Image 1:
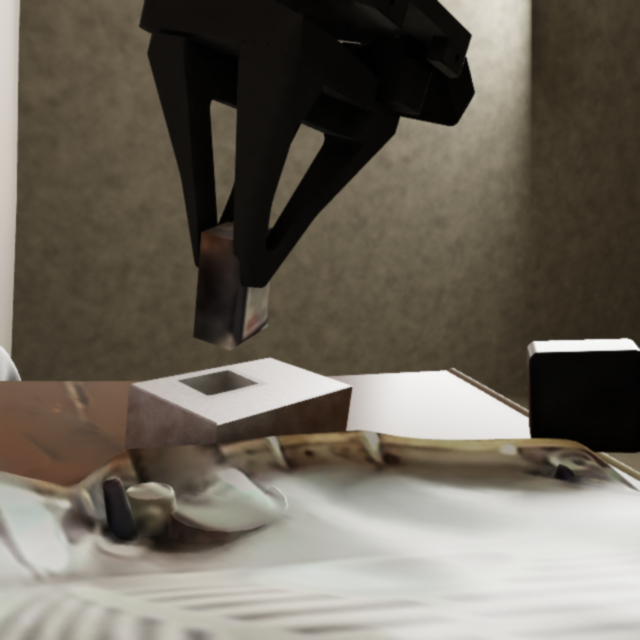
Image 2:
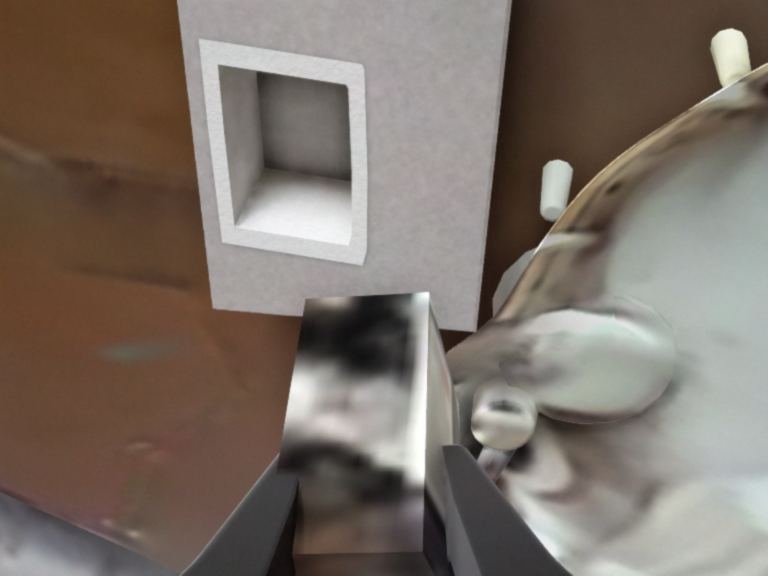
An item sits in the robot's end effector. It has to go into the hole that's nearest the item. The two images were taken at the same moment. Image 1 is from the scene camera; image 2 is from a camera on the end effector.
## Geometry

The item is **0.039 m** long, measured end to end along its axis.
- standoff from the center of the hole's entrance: 28.9 mm
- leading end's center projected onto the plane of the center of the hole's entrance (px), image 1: (224, 403)
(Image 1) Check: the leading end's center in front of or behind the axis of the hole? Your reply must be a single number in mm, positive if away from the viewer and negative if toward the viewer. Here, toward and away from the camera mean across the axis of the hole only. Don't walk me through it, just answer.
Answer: -26.2
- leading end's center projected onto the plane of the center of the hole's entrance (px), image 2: (404, 252)
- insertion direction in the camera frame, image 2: [0.11, -0.57, 0.81]
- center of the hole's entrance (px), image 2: (288, 160)
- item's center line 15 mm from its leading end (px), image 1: (232, 294)
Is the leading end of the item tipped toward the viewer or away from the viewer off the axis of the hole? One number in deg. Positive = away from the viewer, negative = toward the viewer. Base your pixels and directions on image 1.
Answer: 11
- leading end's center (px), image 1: (231, 331)
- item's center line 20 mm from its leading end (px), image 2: (381, 469)
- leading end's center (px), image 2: (387, 354)
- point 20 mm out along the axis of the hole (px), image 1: (223, 337)
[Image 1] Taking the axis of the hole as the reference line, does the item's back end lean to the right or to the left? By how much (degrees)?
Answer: 4° left
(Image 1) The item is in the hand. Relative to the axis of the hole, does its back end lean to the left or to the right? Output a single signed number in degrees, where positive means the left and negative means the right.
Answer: 4
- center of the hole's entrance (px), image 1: (219, 382)
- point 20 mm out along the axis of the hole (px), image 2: (261, 220)
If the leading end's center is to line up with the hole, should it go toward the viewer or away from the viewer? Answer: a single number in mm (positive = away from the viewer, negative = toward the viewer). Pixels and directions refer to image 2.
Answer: -11.0
